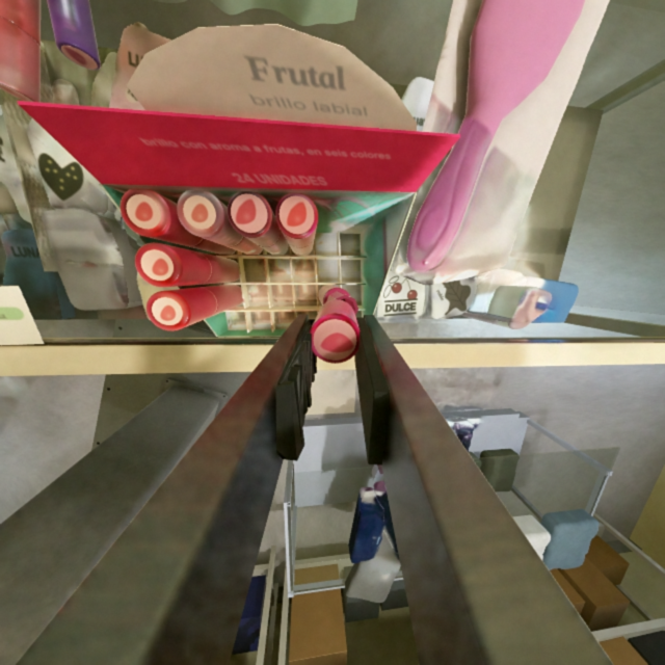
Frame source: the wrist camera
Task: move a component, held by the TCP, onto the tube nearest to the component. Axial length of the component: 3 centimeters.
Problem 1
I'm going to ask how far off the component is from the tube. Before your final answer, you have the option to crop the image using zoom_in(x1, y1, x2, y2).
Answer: zoom_in(280, 270, 390, 380)
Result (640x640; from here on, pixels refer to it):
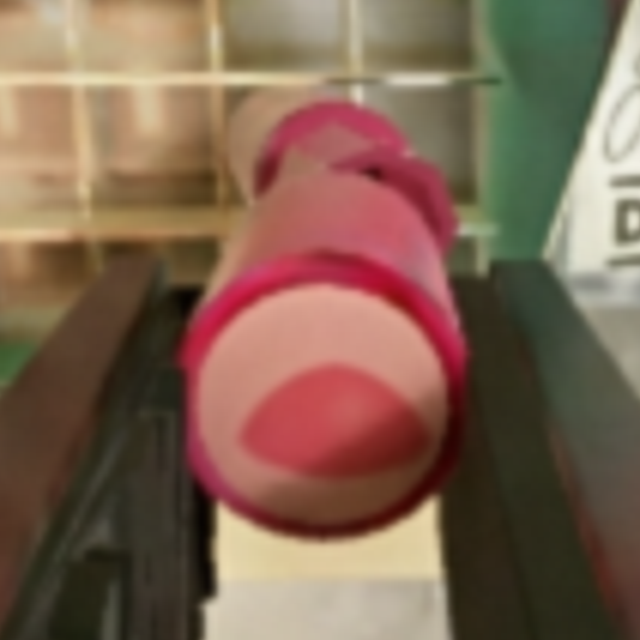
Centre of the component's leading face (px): [330, 280]
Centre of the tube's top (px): [380, 225]
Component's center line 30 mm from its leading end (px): [321, 407]
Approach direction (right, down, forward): [-0.11, -0.25, 0.96]
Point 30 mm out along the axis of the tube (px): [467, 298]
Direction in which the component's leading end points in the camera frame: [0.03, -0.29, 0.96]
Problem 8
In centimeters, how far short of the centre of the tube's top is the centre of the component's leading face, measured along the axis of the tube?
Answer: Unclear from nearly end-on: about 0 to 0.7 cm. A side view would help.
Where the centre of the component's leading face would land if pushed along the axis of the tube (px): [324, 270]
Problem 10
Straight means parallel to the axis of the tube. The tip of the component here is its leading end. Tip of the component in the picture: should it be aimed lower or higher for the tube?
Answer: lower
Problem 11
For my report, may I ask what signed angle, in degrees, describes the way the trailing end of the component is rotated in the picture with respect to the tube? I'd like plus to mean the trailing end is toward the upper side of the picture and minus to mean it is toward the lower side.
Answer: -3°
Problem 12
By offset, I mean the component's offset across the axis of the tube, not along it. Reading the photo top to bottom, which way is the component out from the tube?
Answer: Toward the bottom
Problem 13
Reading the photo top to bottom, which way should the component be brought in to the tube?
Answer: Toward the top
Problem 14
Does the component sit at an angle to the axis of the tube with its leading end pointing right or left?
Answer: Right
